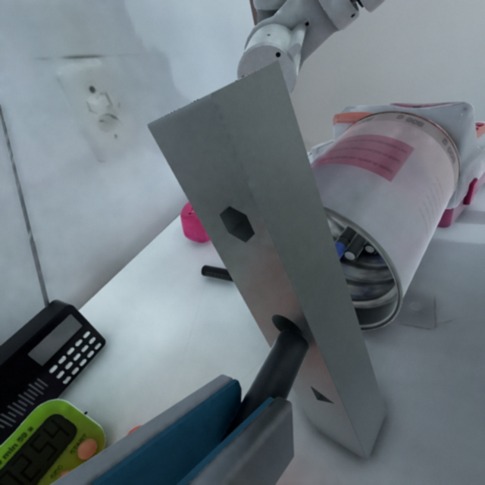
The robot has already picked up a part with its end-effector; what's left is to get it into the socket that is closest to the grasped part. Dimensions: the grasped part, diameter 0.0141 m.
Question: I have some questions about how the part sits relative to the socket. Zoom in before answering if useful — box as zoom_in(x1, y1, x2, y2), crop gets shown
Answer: zoom_in(200, 280, 350, 430)
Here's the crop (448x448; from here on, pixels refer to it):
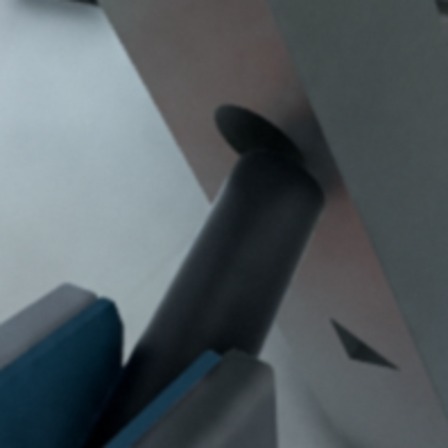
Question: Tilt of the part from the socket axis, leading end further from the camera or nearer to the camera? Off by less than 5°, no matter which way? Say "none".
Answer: further
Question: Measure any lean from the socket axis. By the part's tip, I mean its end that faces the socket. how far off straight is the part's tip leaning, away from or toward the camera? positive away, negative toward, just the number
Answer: +7°
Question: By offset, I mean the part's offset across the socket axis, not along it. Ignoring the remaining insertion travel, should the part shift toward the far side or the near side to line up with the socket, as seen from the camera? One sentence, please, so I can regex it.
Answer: It should shift toward the near side.
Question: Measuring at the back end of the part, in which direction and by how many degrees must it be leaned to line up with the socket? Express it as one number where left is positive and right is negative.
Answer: +6°
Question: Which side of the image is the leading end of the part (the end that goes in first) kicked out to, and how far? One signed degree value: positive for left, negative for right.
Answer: 6°
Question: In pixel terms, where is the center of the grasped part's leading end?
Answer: [284, 174]
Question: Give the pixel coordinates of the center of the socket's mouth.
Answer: [260, 144]
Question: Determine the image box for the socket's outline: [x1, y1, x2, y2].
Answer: [214, 104, 308, 183]
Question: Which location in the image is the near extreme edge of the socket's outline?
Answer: [272, 123]
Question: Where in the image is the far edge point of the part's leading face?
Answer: [272, 193]
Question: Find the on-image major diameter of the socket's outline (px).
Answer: 114
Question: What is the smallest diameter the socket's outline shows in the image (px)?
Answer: 46
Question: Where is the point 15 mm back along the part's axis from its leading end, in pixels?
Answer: [242, 259]
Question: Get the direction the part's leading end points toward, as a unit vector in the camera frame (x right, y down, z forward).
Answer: [0.51, -0.57, 0.65]
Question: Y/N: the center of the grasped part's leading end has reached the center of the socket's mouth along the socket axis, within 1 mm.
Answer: yes
